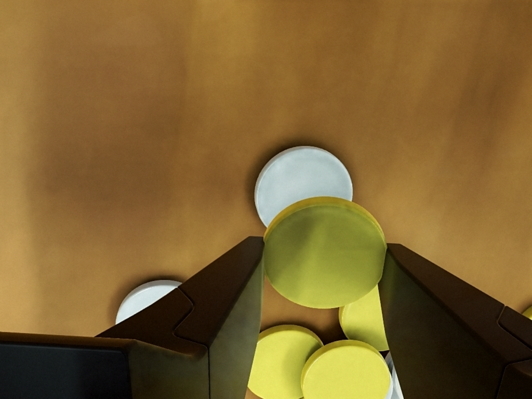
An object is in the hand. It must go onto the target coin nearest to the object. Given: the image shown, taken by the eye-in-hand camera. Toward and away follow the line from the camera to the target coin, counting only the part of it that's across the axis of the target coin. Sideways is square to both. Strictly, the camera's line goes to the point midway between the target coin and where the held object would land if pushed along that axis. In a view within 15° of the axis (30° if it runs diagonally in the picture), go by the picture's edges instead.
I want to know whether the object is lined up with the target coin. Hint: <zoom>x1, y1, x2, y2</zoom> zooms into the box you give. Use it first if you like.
<zoom>160, 110, 410, 360</zoom>
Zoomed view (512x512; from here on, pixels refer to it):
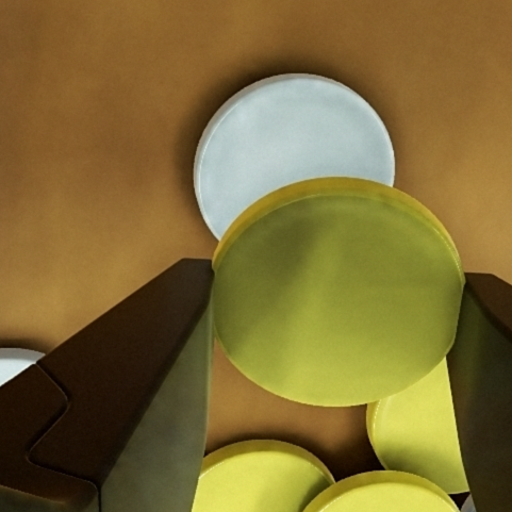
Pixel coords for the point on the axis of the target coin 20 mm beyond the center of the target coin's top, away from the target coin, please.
(330, 232)
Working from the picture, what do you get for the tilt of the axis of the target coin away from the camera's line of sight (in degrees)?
22°
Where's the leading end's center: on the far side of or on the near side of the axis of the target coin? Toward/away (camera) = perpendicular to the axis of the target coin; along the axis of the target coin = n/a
Far side
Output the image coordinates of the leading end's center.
(333, 287)
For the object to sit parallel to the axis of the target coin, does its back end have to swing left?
No
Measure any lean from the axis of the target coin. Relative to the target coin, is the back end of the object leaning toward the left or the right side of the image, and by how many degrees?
Toward the left side, 13 degrees
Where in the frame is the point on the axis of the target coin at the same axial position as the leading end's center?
(346, 257)
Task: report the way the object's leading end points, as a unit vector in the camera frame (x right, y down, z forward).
[0.06, -0.44, 0.90]
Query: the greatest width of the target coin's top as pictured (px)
203 px
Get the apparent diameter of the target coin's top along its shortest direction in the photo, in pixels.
187 px
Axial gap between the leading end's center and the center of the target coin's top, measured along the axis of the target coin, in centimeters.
2.76 cm
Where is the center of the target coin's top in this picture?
(296, 178)
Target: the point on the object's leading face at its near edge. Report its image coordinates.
(274, 188)
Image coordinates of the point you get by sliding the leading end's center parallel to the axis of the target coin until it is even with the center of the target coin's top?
(287, 203)
